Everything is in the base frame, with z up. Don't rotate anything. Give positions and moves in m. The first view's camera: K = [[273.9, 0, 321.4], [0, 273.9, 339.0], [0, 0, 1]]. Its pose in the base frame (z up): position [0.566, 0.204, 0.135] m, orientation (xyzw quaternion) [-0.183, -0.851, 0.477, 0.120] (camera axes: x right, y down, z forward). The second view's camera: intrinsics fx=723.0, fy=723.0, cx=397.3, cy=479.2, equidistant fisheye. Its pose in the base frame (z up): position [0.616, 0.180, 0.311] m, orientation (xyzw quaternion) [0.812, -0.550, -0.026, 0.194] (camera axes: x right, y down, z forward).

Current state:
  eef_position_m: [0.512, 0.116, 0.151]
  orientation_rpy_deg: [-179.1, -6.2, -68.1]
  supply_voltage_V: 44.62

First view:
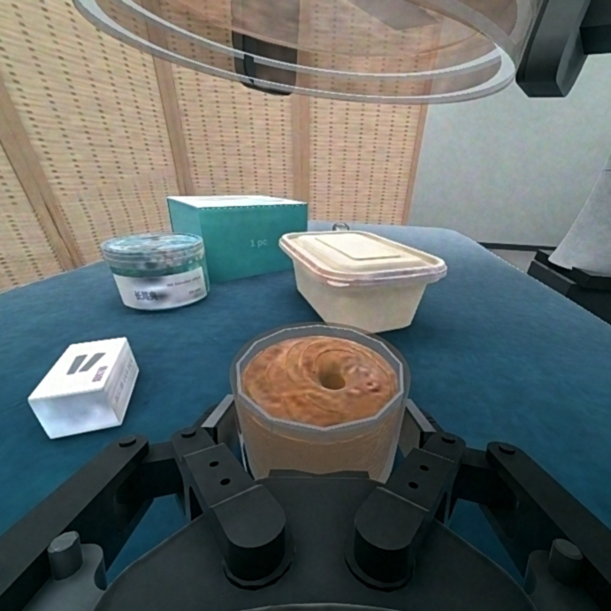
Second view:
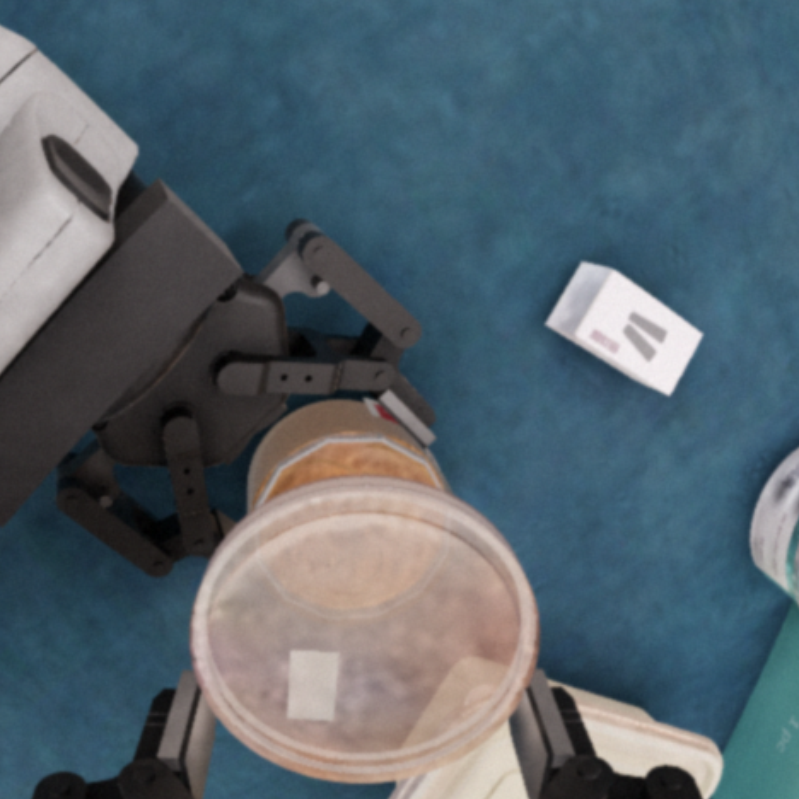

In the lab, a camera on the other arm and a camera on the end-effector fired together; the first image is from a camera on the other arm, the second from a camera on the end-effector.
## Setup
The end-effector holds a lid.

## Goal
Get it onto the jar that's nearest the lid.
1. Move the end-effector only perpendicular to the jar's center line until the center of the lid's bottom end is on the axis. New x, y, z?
[0.500, 0.101, 0.151]
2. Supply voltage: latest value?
44.62 V
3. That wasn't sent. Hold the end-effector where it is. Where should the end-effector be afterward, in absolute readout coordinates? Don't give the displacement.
[0.512, 0.116, 0.151]
